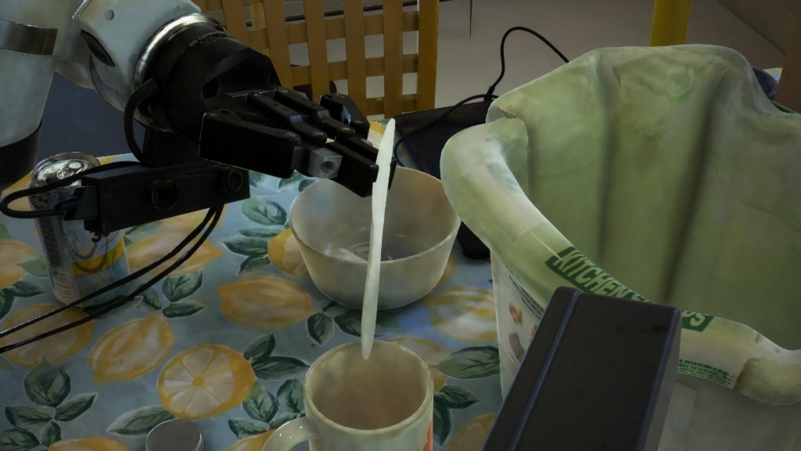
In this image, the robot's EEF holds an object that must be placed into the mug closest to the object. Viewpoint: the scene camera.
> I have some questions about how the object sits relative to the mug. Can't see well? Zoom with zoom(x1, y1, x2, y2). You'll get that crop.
zoom(270, 240, 470, 440)
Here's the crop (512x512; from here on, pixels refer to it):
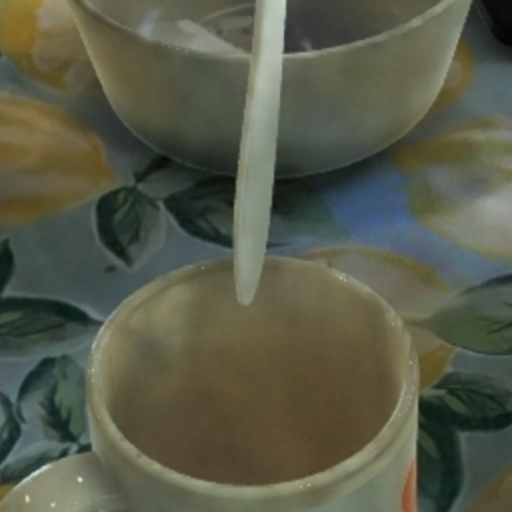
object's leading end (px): [245, 305]
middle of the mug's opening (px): [252, 369]
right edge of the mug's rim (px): [404, 362]
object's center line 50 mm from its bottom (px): [262, 120]
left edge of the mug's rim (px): [98, 377]
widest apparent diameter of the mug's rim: 303 px
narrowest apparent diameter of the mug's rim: 218 px
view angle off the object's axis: 63°
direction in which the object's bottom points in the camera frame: [-0.09, 0.94, 0.32]
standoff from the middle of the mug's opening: 10 mm
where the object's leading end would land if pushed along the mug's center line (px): [246, 333]
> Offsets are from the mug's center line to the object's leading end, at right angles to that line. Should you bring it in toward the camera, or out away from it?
In toward the camera
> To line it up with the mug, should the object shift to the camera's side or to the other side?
the camera's side
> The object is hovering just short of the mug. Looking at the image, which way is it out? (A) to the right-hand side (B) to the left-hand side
B
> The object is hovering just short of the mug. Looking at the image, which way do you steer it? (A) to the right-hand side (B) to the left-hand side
A
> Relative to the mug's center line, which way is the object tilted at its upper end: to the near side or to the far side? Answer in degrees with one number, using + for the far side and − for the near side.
17
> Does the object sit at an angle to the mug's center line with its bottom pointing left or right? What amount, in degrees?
left, 7°
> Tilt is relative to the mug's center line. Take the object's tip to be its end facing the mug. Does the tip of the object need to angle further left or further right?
Further right
